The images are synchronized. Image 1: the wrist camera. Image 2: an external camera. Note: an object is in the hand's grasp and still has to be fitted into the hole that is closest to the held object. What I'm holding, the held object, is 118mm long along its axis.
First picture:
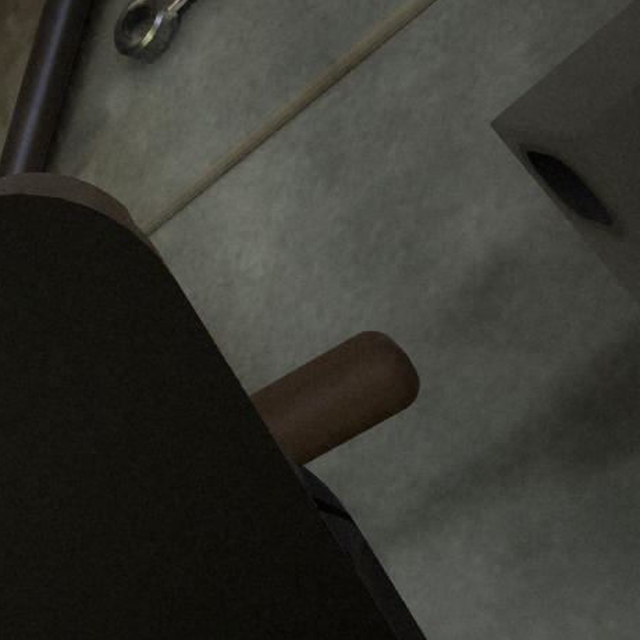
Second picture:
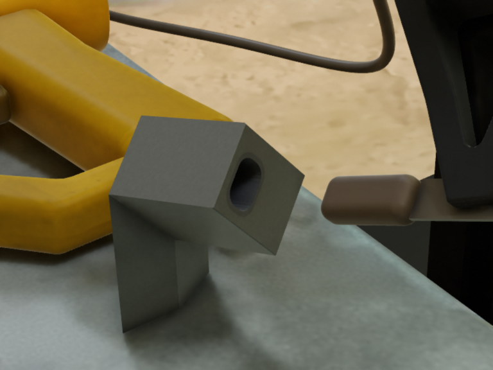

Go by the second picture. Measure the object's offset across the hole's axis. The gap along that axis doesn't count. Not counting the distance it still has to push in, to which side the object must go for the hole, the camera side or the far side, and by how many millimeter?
To the camera side, 3.8 mm.

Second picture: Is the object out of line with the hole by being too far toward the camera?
No

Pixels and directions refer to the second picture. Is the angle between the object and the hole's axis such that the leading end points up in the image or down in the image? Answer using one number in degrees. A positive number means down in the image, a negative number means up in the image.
5

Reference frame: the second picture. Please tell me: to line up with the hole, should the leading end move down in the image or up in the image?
Up

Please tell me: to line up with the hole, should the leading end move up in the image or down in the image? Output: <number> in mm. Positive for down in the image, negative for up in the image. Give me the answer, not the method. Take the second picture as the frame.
-1.9

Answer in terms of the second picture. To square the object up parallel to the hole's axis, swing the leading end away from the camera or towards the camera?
Towards

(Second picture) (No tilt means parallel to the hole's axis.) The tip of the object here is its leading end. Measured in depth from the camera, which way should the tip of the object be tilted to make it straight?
Toward the camera

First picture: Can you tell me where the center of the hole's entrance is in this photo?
x=568, y=187

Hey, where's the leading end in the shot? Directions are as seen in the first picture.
x=406, y=356

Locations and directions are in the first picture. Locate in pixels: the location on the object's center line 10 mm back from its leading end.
x=341, y=392

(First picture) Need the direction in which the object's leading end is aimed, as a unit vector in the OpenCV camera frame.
[0.84, -0.51, -0.17]

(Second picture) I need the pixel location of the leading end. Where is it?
x=330, y=200

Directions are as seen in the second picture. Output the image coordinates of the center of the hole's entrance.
x=245, y=184

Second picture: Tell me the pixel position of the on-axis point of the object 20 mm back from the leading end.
x=380, y=200

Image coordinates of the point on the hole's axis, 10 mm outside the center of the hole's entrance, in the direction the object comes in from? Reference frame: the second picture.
x=271, y=187

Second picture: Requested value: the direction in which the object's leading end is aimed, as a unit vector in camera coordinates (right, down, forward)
[-0.66, 0.01, 0.75]

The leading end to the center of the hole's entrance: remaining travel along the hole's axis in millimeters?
29.4 mm

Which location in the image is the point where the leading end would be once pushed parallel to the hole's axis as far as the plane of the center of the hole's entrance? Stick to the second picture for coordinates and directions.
x=252, y=191

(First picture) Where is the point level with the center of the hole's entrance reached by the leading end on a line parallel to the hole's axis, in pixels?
x=586, y=211

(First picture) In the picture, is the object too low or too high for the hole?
It's too low in the picture.

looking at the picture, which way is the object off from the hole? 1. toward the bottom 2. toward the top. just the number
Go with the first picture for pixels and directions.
1
